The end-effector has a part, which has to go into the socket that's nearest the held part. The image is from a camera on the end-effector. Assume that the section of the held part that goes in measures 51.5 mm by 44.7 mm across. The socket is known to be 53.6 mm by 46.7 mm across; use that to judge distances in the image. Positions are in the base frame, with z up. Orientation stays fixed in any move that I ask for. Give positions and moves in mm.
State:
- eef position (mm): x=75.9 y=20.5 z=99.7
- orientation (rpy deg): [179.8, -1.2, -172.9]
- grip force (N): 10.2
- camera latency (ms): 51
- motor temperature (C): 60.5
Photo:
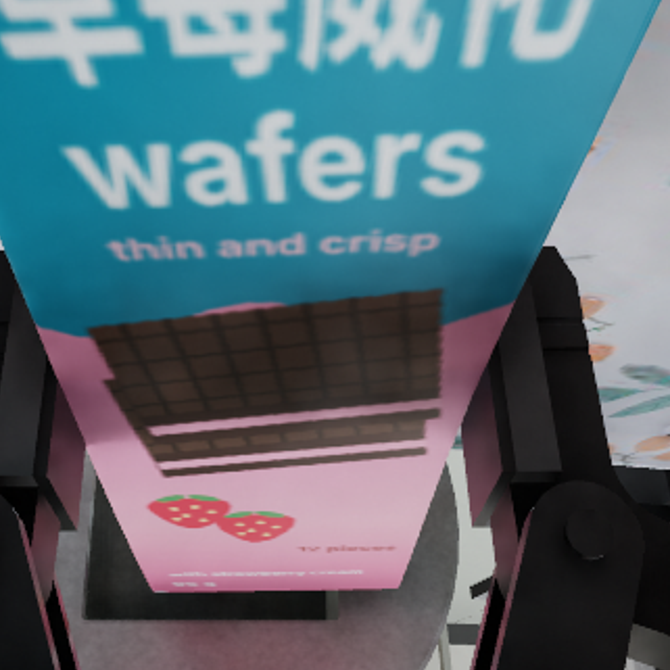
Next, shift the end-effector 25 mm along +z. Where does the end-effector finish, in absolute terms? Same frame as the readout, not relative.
x=75.9 y=20.5 z=124.7
